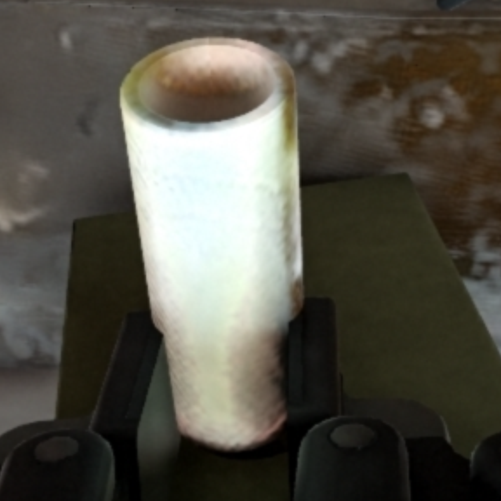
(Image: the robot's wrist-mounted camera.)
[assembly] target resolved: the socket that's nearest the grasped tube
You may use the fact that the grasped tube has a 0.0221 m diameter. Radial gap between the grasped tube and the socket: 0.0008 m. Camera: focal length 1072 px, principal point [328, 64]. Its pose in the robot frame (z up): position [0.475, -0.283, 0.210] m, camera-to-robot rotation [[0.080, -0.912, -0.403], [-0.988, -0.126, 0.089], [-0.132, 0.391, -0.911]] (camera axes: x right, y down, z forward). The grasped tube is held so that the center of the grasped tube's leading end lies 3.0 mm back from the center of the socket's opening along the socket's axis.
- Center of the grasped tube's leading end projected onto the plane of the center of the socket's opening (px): [238, 408]
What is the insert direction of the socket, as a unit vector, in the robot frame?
[-0.99, -0.15, 0.00]
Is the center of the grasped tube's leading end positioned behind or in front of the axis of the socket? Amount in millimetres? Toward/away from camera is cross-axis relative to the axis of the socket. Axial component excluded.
In front, 0.2 mm
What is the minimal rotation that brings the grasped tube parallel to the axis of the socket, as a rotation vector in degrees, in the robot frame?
[-2, 10, 4]
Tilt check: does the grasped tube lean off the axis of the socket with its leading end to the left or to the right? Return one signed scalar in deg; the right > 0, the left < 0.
-1
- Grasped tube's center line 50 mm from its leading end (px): [213, 141]
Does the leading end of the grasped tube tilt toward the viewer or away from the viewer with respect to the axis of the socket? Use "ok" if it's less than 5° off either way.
Away
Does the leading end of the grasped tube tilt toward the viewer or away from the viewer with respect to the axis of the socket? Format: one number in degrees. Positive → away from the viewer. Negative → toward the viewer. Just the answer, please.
11
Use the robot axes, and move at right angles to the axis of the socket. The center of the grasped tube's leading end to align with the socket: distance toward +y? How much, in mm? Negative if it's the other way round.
-2.7
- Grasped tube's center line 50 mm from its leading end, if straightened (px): [201, 105]
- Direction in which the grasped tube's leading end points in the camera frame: [0.01, 0.83, 0.55]
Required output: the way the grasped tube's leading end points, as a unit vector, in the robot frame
[-0.98, -0.07, -0.18]
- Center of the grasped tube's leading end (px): [236, 393]
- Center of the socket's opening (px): [256, 405]
